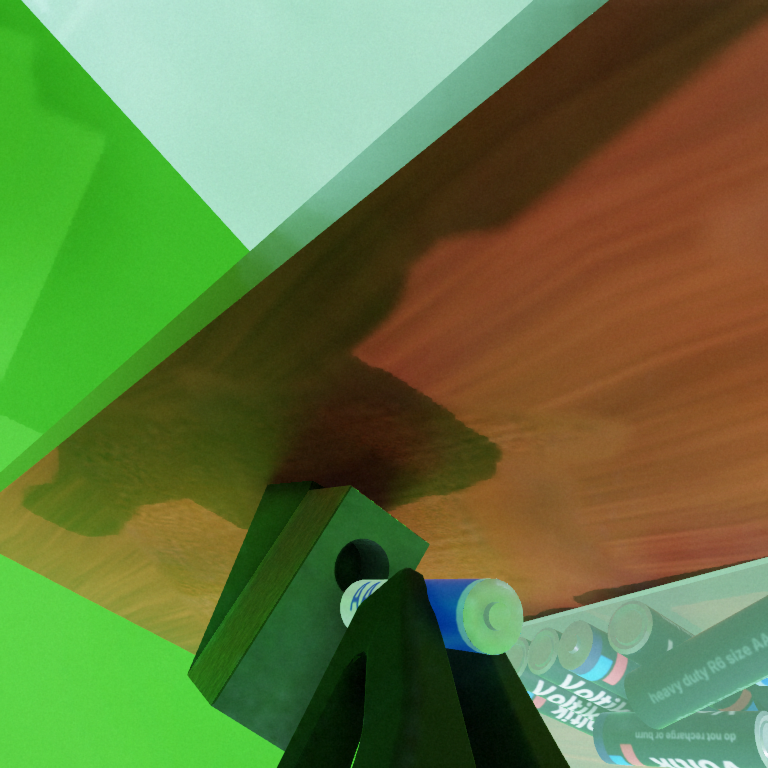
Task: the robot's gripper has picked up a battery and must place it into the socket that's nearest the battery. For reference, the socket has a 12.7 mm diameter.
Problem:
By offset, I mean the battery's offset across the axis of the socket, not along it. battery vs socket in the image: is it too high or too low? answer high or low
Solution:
low
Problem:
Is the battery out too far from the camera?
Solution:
No
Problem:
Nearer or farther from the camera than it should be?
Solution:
nearer
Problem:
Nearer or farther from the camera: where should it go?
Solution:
farther
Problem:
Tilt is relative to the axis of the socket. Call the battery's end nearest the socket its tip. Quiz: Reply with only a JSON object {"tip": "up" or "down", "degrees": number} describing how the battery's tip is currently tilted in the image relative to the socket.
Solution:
{"tip": "down", "degrees": 5}
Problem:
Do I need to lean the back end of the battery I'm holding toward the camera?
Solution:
Yes.
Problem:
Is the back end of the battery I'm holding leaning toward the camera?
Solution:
No.
